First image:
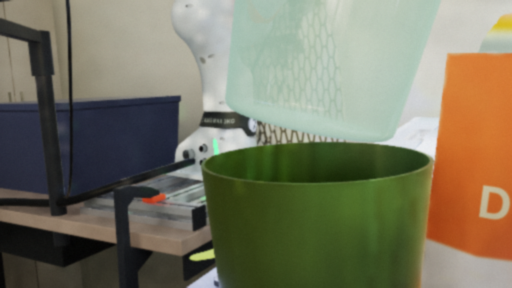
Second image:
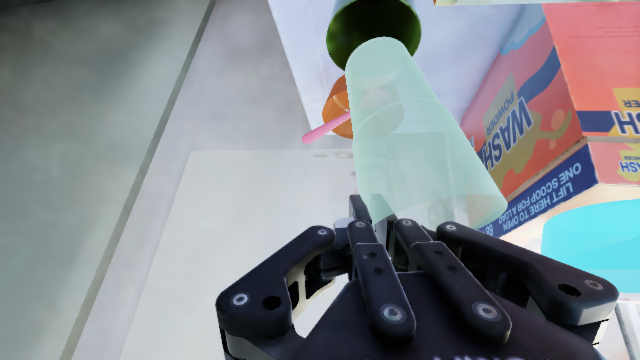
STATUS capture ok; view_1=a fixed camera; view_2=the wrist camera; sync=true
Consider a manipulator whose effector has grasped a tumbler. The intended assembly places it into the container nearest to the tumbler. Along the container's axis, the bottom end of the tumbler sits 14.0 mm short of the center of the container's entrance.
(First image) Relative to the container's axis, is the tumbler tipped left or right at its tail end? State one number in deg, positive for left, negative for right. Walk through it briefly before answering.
Leading end at (307, 122)
30 mm back along its center line: (328, 25)
If it were straight, that would be at (304, 24)
The difference has a component of 24.0 px right
At about 3.33 px/mm, that's 24.0 / 3.33 = 7.2 mm
Its tail end leans asin(7.2 / 30) = 14° that way, so its leading end points left
=> -14
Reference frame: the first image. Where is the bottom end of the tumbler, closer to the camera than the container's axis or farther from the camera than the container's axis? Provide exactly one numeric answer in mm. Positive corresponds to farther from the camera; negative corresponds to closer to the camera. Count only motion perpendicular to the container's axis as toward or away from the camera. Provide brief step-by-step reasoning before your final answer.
The first image: leading end at (307, 122), container at (313, 158)
The second image: leading end at (375, 65), container at (372, 42)
Let g be the gap along the axis, d the offset away from the first image's camera, and s the offset to the right in the first image
s ≈ -1.7 mm
In the first image it looks 11.5 mm out along the axis: 0.98 g + 0.18 d = 11.5
In the second image it looks 18.1 mm out along the axis: 0.62 g - 0.72 d - 0.31 s = 18.1
Solving: g = 14.0 mm, d = -12.3 mm
=> -12.3
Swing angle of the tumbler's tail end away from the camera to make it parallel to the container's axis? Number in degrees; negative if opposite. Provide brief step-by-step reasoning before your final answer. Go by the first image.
If it were straight, the tumbler would be seen about 84° from end-on
It's seen about 83° from end-on
Its tail end leans 84 - 83 = 1° closer to the camera, so its leading end points farther from the camera
=> 1
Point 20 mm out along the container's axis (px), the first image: (311, 100)
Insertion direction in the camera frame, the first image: [0.05, 0.99, 0.14]
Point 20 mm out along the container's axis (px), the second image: (371, 59)
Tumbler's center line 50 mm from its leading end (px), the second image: (390, 107)
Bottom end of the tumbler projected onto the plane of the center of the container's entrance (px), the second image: (375, 54)
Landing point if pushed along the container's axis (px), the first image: (308, 165)
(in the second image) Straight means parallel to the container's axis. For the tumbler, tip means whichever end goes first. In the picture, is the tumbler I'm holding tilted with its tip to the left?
Yes
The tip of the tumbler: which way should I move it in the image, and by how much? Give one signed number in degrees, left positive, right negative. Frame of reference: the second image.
-13°
